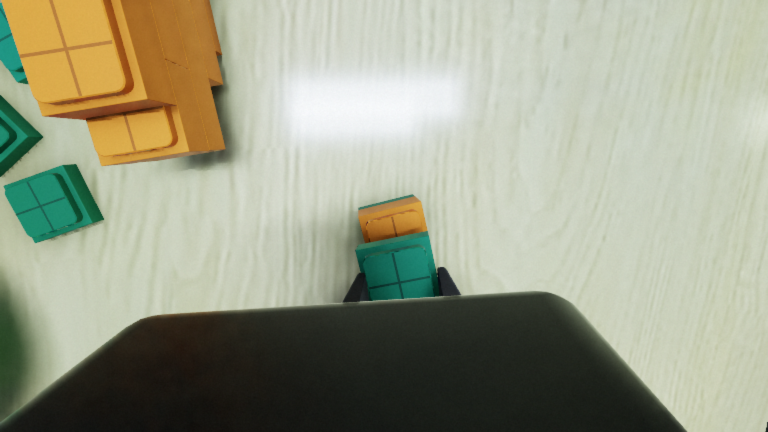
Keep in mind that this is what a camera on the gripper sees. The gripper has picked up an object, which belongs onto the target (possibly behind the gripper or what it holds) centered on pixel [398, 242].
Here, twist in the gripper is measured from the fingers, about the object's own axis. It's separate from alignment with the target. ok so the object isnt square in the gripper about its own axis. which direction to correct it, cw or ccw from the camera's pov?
cw
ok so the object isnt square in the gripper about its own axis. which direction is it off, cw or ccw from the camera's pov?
ccw
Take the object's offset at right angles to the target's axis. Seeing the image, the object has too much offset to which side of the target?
The left
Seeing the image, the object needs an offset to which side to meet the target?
The right
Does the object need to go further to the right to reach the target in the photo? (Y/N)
Y
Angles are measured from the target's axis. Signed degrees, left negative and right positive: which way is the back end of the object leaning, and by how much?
-7°
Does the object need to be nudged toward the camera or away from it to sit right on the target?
Toward it
